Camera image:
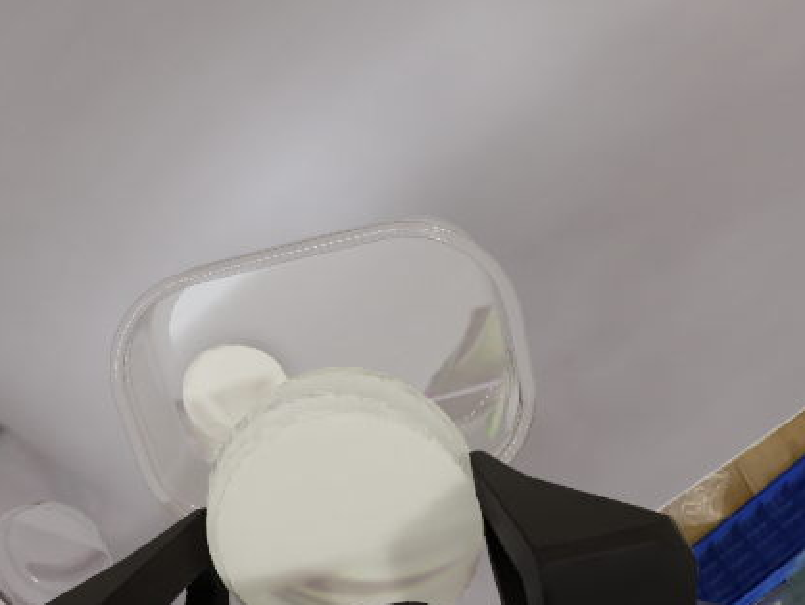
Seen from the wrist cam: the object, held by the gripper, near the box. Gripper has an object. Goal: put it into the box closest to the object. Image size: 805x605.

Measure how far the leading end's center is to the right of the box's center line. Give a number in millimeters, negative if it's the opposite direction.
10.0
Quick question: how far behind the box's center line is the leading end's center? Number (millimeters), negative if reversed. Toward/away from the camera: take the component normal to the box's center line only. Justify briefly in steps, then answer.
Leading end at (346, 474), box at (319, 393)
Gap along the axis ≈ 91.9 mm
Pushed straight in, it lands at (357, 346)
Its miss has a component of 51.5 px toward the viewer
Scale that way ≈ 2.86 px/mm
Offset = 51.5 / 2.86 = 18.0 mm
=> -18.0
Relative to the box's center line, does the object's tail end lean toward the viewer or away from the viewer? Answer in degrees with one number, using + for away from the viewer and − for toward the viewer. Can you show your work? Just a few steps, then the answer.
If it were straight, the object would be seen about 27° from end-on
It's seen about 23° from end-on
Its tail end leans 27 - 23 = 4° toward the viewer, so its leading end points away from the viewer
=> -4
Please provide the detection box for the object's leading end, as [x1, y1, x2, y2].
[232, 365, 460, 572]
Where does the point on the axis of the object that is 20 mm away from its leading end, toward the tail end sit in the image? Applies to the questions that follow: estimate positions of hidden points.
(343, 513)
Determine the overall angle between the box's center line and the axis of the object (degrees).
4
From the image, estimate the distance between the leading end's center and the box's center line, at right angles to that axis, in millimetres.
20.6
